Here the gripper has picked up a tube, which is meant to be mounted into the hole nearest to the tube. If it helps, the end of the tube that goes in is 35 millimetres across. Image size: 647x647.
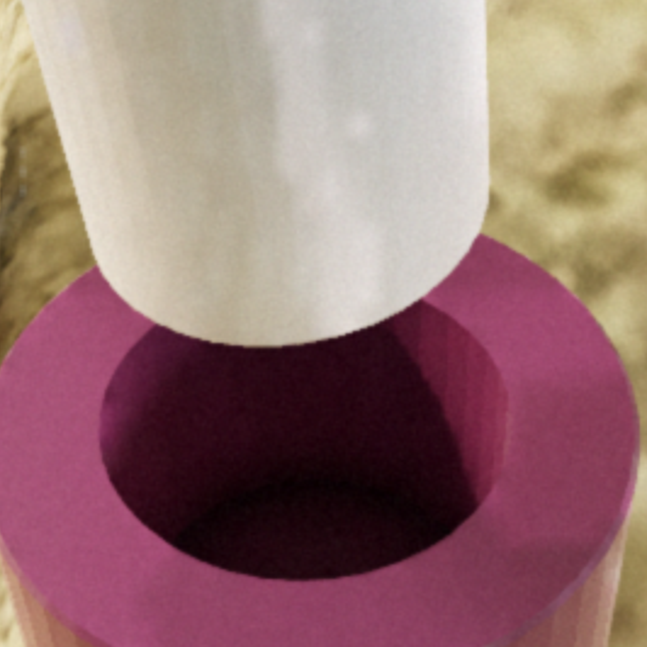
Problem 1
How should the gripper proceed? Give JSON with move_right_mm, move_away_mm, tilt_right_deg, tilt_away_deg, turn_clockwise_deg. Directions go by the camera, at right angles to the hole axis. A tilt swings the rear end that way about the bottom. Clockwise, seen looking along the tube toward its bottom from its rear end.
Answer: {"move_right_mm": 0.2, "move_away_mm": -0.6, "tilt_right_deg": 5, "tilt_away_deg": 1, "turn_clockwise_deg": 0}
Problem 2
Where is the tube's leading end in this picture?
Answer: (288, 210)
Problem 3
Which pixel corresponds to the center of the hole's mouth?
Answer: (302, 415)
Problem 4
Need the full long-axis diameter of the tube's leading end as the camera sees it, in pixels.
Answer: 399
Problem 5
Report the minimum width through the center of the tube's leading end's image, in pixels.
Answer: 266
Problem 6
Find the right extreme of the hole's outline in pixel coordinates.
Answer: (510, 402)
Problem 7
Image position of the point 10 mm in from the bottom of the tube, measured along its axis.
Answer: (272, 120)
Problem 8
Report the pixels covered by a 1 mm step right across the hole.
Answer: 10.2
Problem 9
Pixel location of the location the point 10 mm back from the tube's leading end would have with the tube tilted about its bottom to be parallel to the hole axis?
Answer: (282, 118)
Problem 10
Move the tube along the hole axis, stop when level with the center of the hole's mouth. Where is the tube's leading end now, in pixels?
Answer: (300, 411)
